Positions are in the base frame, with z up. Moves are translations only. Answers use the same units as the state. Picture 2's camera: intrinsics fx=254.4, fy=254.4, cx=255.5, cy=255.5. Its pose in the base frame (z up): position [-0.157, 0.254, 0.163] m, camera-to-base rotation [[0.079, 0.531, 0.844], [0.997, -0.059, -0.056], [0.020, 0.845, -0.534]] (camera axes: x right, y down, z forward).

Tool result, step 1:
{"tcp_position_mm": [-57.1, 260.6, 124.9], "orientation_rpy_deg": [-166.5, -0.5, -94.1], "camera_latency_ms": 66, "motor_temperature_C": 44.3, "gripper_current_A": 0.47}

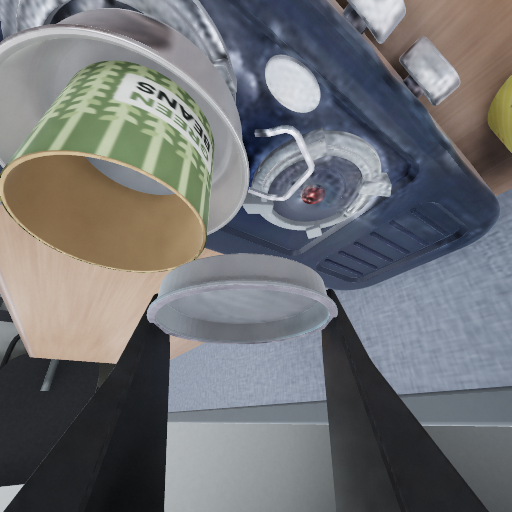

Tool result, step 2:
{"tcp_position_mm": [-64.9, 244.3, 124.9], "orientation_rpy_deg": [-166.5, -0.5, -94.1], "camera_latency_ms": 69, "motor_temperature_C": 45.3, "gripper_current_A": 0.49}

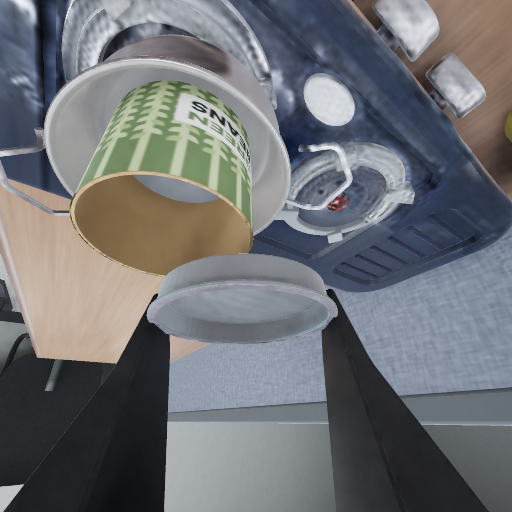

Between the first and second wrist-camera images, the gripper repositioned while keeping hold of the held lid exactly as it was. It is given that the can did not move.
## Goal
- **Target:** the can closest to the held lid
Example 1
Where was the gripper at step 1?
[-57.1, 260.6, 124.9]
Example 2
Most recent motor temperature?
45.3 C
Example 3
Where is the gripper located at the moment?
[-64.9, 244.3, 124.9]
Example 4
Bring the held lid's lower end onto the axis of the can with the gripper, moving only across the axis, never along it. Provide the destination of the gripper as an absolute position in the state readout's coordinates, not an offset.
[-77.7, 217.7, 124.9]
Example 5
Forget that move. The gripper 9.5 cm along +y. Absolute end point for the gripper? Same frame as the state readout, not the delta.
[-64.9, 339.3, 124.9]
